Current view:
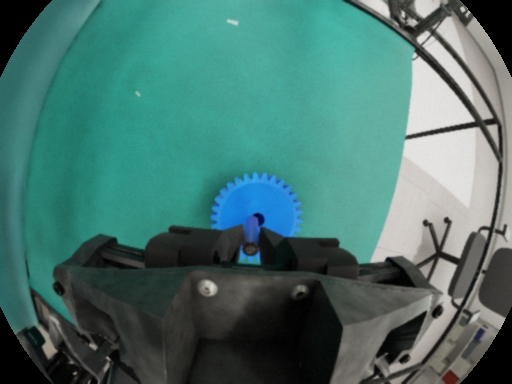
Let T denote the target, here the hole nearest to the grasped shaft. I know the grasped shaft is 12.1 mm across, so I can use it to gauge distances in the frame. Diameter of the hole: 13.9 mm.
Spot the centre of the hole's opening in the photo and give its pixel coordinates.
(257, 219)
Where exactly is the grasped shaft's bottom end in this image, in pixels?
(251, 221)
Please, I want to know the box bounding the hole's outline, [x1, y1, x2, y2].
[250, 213, 264, 226]
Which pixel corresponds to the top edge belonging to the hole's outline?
(257, 213)
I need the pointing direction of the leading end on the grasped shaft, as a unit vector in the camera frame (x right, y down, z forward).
[0.00, -0.23, 0.97]
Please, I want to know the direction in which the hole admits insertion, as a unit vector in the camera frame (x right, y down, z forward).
[-0.07, -0.08, 0.99]
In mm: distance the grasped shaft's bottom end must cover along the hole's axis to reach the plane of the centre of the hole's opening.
Hard to tell from nearly end-on: roughly 3 to 24 mm. A look from the side would help.
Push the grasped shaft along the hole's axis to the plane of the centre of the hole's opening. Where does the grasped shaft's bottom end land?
(251, 217)
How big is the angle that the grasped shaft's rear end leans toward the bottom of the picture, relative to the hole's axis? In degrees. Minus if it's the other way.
+9
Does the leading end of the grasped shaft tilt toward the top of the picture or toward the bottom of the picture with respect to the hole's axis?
Up
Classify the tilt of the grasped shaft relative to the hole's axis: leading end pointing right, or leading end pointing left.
Right
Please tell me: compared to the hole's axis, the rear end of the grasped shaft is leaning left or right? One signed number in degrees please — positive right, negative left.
-4
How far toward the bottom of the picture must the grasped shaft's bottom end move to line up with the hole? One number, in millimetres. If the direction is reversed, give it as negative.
+2.2
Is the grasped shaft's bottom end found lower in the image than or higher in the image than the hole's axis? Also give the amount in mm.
2.2 mm higher
